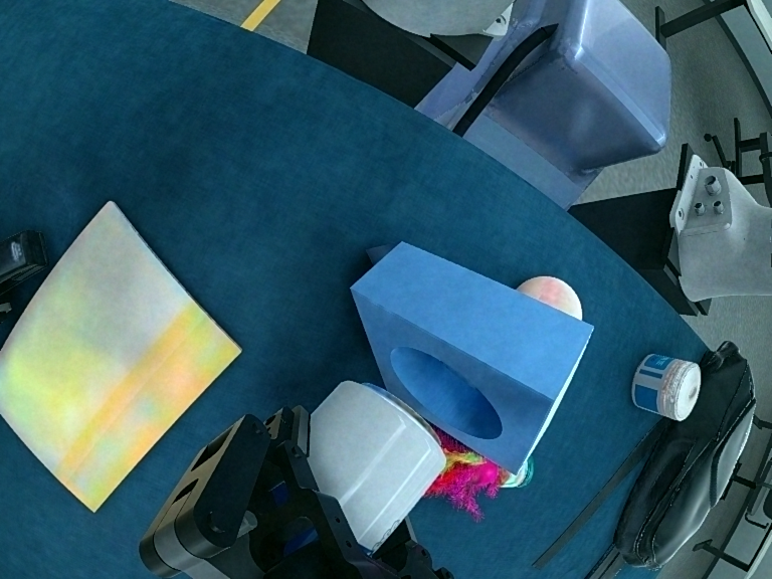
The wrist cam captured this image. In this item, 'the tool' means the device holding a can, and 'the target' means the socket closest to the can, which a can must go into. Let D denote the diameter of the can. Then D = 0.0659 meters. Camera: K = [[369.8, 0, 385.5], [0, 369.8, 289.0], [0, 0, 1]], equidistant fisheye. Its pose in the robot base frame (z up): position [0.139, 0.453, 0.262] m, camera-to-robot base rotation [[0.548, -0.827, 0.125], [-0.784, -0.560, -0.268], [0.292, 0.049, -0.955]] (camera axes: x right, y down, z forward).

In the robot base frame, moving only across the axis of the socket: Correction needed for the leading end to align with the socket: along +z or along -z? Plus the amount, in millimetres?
+z, 4.6 mm

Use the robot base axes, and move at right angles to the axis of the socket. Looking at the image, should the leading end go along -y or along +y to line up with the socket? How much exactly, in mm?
-y, 9.3 mm

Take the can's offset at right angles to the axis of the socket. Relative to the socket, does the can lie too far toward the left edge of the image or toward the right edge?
It lies too far toward the left edge.

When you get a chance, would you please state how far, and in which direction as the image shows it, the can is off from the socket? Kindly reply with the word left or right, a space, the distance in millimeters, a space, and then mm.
left 10.4 mm

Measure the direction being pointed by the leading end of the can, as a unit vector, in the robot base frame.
[0.93, -0.25, -0.27]

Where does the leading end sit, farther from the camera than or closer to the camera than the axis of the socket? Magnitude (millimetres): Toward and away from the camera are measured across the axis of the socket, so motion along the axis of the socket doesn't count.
closer, 0.9 mm

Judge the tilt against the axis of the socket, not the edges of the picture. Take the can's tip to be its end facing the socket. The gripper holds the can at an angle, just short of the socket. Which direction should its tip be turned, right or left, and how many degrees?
Right, 2 degrees

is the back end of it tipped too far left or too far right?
right
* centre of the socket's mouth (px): [443, 396]
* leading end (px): [400, 415]
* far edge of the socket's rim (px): [429, 410]
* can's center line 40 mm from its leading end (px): [348, 476]
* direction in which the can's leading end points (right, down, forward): [0.63, -0.64, 0.44]
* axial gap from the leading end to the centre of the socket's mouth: 22.5 mm
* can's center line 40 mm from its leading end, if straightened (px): [346, 475]
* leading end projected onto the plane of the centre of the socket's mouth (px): [428, 383]
